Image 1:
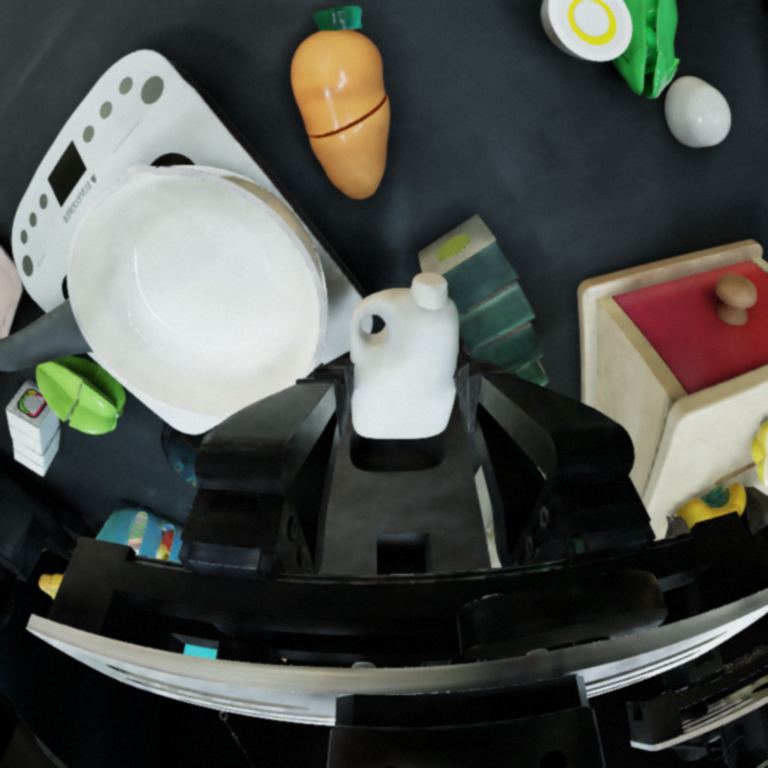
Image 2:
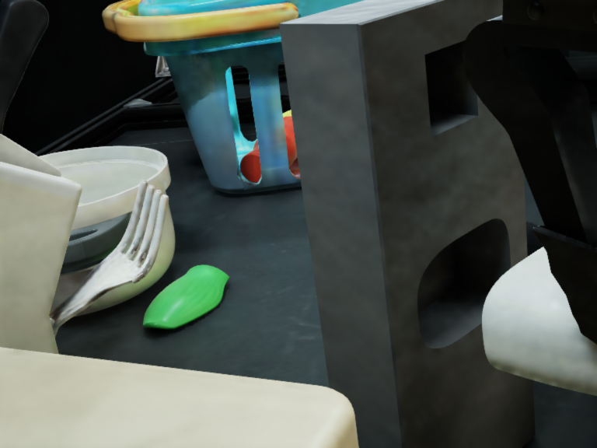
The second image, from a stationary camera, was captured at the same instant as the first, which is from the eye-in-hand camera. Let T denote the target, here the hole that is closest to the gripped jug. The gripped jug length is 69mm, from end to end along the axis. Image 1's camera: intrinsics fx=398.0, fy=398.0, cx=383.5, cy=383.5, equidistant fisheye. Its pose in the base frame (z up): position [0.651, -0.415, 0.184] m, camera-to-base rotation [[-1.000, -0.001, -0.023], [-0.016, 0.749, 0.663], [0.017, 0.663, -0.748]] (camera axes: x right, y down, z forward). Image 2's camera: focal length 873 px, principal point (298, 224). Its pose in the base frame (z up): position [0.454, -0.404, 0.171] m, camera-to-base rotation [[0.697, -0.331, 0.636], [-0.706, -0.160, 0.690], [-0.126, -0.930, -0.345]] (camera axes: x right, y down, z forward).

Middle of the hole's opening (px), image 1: (397, 445)
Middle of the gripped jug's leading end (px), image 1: (399, 415)
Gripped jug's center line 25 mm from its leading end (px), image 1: (403, 374)
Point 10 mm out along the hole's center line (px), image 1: (398, 431)
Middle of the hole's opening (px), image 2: (466, 284)
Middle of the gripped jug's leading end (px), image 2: (524, 304)
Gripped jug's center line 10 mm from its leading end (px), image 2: (558, 312)
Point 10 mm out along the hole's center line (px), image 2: (497, 291)
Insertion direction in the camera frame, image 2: [-0.71, -0.16, 0.69]
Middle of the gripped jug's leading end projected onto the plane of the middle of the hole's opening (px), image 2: (466, 290)
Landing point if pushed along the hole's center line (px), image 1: (398, 443)
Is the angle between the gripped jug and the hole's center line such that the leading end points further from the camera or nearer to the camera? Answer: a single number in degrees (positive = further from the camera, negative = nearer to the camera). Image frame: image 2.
2.0
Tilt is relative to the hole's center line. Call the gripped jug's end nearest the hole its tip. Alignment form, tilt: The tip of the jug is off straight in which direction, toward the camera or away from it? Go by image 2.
The tip is off straight by 2.0° away from the camera.
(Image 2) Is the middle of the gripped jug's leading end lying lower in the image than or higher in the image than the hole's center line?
Lower
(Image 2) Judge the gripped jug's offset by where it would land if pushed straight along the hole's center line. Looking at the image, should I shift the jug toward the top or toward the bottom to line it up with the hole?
Shift it toward the top of the image.
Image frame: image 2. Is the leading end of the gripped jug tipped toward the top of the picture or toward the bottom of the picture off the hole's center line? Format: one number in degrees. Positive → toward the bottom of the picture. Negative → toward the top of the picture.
1.5
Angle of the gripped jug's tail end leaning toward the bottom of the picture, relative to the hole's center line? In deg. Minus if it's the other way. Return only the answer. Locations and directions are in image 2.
-1.5
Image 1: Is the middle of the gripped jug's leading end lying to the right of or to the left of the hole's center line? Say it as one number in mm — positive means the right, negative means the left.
0.1
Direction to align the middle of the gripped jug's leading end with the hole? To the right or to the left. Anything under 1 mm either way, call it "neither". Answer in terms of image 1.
neither
